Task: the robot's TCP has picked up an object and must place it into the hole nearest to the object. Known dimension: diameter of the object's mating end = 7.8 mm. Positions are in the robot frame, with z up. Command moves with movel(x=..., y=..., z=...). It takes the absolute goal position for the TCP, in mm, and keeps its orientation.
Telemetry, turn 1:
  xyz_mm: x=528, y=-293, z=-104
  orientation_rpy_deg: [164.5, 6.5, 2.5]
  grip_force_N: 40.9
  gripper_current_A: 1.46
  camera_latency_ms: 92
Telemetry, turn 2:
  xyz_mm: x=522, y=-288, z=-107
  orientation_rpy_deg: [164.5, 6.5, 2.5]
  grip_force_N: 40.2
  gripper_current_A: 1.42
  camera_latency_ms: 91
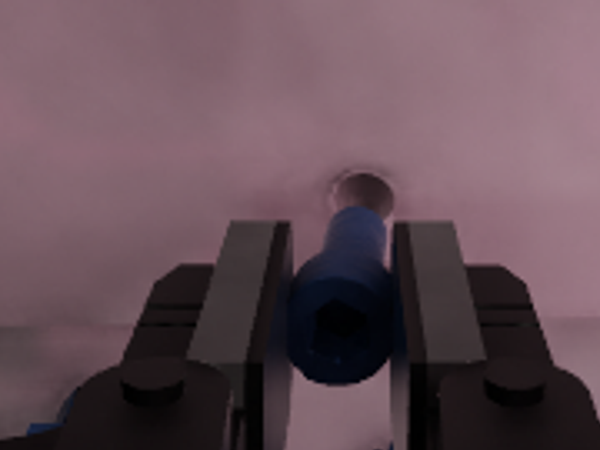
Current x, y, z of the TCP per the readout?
x=522, y=-288, z=-107
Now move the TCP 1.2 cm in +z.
movel(x=522, y=-288, z=-95)
